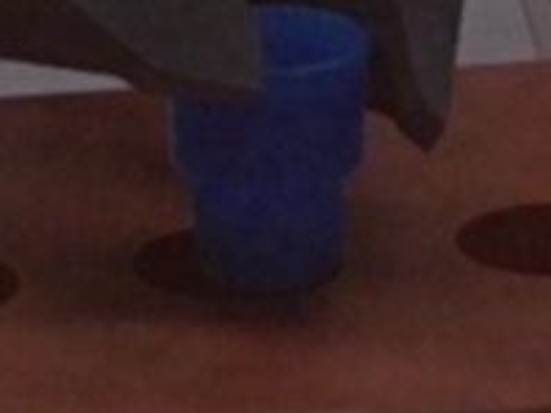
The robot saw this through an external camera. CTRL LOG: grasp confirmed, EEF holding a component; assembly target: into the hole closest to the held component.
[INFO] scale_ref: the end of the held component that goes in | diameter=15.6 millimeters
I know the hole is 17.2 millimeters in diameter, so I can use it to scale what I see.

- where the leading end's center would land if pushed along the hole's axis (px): [269, 297]
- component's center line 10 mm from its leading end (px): [268, 153]
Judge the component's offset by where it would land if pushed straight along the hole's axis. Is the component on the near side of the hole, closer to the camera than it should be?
Yes
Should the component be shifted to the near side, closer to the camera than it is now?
No
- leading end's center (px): [269, 270]
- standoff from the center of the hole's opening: 2 mm
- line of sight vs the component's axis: 68.6°
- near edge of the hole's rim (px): [238, 300]
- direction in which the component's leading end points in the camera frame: [0.02, 0.91, 0.41]
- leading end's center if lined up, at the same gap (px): [237, 235]
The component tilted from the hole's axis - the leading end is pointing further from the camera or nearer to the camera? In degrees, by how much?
0.6° further
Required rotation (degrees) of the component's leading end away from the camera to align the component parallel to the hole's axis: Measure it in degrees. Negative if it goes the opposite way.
-0.6
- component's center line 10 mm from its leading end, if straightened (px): [268, 152]
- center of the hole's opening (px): [238, 261]
